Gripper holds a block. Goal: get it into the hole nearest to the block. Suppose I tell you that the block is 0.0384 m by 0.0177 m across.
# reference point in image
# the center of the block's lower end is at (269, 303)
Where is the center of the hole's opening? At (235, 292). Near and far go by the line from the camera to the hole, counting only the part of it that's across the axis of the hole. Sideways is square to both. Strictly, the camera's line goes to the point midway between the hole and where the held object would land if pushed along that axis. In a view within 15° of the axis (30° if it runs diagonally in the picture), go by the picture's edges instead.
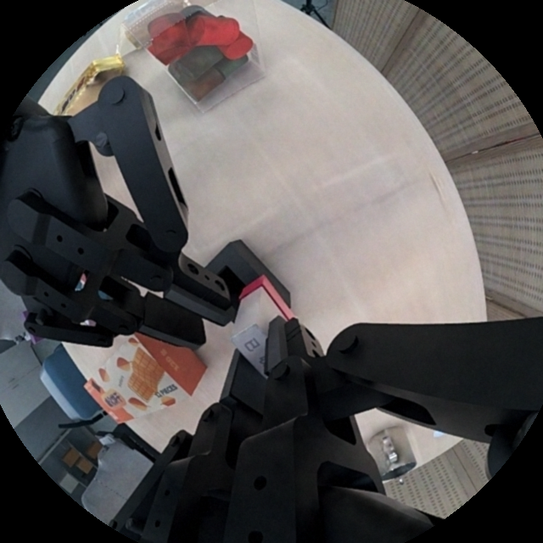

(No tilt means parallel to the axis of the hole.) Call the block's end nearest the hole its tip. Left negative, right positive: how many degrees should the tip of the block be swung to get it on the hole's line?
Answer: 4°

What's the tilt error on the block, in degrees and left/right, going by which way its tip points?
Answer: 4° left

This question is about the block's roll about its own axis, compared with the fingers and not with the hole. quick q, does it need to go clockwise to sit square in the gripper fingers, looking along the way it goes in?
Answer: no

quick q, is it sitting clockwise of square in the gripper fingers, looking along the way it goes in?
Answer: yes

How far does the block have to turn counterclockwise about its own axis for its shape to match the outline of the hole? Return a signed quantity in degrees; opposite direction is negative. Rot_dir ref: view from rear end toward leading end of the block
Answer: 7

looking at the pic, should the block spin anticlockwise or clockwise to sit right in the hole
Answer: anticlockwise

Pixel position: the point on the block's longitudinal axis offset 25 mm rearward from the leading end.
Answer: (269, 319)

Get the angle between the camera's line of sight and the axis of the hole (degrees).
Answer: 23°

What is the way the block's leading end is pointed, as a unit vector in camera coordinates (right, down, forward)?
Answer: [0.01, -0.21, 0.98]

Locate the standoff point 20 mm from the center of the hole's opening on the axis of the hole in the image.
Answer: (228, 301)

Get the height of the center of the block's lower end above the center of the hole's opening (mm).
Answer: 17.2 mm

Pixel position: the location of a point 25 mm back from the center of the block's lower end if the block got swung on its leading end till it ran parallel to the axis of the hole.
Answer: (266, 318)

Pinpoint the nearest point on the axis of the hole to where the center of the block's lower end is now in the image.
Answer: (229, 300)

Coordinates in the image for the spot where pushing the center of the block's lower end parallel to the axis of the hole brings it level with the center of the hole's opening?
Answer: (271, 295)
